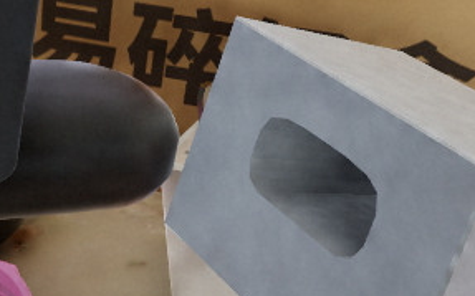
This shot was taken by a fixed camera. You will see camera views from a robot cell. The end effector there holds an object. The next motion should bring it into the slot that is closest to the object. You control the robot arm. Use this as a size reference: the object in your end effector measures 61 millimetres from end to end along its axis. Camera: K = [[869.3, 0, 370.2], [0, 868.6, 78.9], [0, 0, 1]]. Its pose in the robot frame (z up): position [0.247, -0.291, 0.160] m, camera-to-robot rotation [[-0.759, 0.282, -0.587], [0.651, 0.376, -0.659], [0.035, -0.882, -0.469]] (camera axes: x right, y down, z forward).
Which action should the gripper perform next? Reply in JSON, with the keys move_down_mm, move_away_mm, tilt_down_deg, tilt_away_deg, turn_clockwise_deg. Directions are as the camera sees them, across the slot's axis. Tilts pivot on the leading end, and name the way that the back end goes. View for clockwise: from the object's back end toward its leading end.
{"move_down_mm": 7.0, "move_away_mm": 0.3, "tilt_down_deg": -6, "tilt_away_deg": -8, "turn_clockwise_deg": 0}
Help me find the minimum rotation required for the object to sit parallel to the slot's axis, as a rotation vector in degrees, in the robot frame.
[-2, -9, 5]
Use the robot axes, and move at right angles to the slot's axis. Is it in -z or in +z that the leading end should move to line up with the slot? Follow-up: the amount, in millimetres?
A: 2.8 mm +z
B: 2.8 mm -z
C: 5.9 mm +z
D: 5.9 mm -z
D
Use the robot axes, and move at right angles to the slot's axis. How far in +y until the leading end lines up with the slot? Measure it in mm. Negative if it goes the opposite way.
2.5
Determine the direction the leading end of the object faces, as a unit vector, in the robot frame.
[-0.96, 0.09, -0.27]
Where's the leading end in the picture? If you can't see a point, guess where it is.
(161, 127)
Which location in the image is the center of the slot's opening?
(309, 182)
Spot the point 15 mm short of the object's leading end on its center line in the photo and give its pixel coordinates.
(53, 130)
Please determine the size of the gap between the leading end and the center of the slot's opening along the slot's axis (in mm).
29.6 mm
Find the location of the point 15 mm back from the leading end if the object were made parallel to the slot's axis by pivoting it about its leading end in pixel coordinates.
(61, 118)
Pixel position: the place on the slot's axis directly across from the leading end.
(155, 176)
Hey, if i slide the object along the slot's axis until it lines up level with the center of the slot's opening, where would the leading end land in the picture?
(313, 140)
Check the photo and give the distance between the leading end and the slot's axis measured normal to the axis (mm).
7.0 mm
